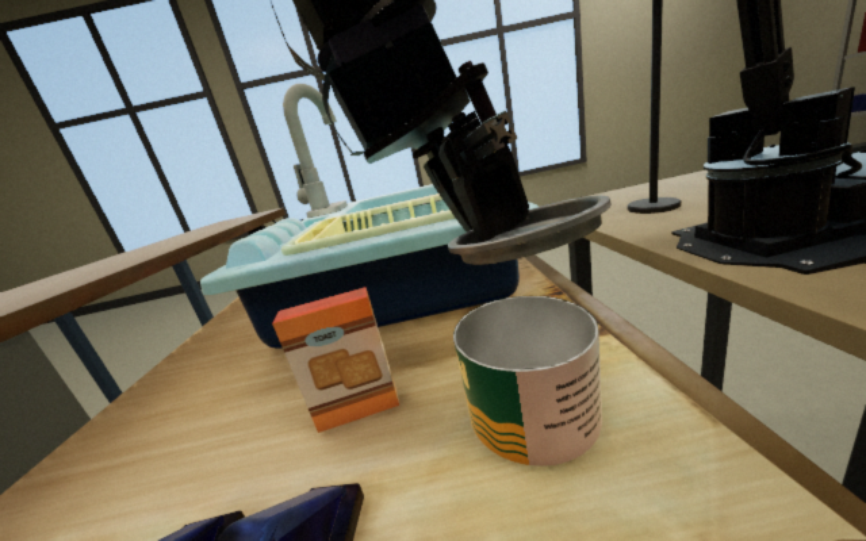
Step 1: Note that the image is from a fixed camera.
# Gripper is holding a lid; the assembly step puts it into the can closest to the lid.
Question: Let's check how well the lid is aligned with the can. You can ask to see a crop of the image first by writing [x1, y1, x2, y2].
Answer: [410, 160, 700, 450]
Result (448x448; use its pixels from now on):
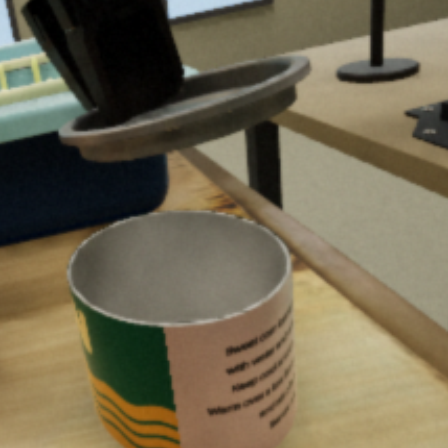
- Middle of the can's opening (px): (172, 257)
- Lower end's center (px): (182, 124)
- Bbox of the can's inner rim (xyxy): [72, 211, 286, 322]
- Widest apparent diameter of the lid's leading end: 223 px
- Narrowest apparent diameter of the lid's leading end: 41 px
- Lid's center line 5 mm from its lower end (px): (177, 107)
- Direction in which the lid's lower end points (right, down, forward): [0.32, 0.93, 0.19]
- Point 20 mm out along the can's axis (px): (164, 197)
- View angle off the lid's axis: 79°
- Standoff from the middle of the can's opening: 40 mm
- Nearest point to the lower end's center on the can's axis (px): (155, 132)
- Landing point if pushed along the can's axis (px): (195, 248)

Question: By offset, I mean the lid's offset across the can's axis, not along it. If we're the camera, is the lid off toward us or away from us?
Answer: away from us

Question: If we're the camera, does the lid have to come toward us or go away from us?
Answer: toward us

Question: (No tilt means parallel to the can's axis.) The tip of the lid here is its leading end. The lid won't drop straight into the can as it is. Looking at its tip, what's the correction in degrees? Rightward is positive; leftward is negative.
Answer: -8°

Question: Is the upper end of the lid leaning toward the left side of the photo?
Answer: Yes

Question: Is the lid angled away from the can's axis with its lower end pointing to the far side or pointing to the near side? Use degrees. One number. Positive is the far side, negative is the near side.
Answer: -6

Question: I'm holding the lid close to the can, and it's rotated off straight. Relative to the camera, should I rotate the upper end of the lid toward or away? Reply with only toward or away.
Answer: toward
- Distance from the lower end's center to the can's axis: 8 mm
